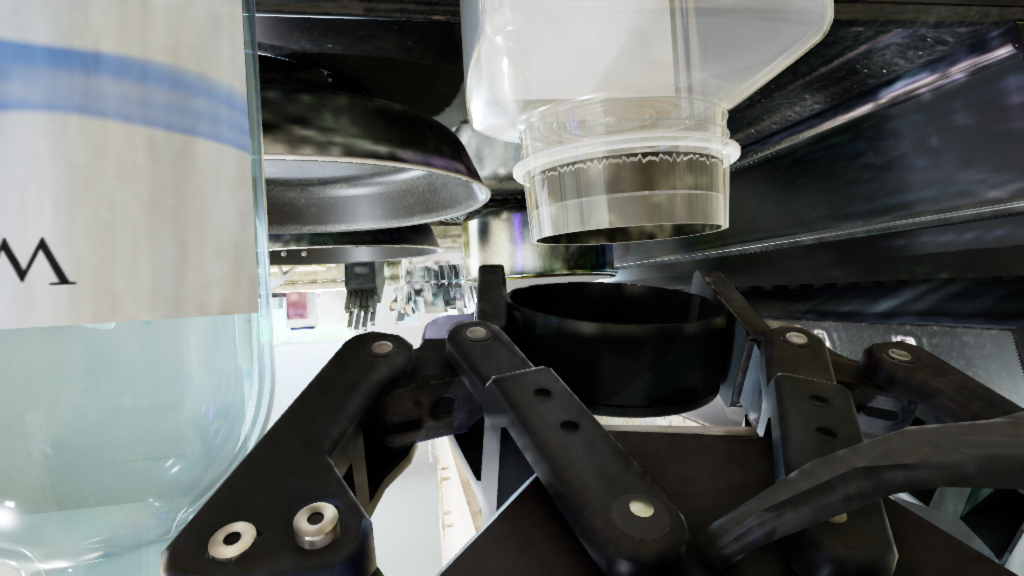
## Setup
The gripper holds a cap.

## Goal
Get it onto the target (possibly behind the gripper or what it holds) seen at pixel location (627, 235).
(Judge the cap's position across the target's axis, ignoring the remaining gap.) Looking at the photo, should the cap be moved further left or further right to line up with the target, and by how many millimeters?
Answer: Further right, 4.7 mm
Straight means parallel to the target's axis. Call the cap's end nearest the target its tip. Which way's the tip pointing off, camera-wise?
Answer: Toward the camera.
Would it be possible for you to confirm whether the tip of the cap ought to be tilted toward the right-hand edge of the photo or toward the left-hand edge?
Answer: It ought to be tilted toward the left-hand edge.
